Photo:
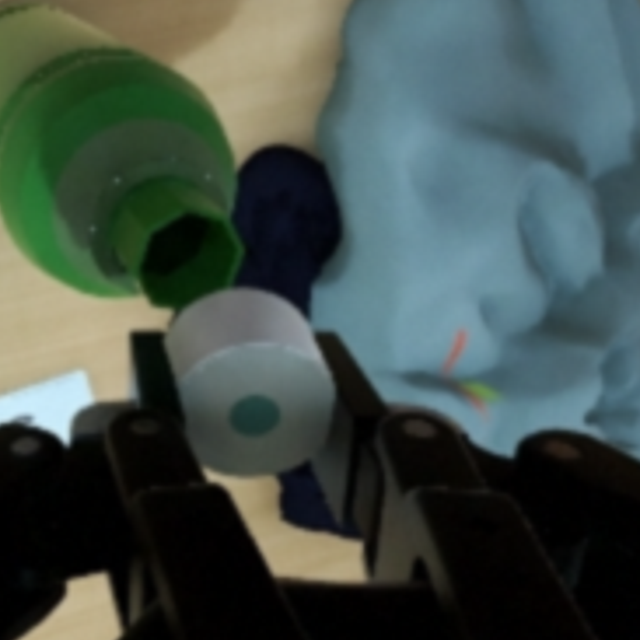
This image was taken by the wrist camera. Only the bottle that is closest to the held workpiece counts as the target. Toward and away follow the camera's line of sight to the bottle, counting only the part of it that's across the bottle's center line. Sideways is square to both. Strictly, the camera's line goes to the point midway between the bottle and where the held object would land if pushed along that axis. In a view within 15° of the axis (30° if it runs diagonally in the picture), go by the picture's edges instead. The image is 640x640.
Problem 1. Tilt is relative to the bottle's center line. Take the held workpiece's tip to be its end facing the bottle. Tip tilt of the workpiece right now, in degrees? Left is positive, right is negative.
-13°
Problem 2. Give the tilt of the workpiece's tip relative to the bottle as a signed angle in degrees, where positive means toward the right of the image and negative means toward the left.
+13°
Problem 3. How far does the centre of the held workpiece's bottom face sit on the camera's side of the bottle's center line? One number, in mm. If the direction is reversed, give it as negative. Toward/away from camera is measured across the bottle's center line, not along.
-13.7
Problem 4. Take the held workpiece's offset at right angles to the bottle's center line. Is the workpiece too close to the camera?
No.
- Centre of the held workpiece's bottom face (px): (235,351)
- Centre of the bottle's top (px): (188,260)
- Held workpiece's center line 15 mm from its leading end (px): (248,397)
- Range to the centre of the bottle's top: 17.6 cm
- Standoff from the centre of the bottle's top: 15.8 mm
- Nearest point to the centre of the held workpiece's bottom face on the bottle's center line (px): (217,292)
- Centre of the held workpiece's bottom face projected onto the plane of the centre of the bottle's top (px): (207,317)
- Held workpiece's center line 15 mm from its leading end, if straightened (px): (268,391)
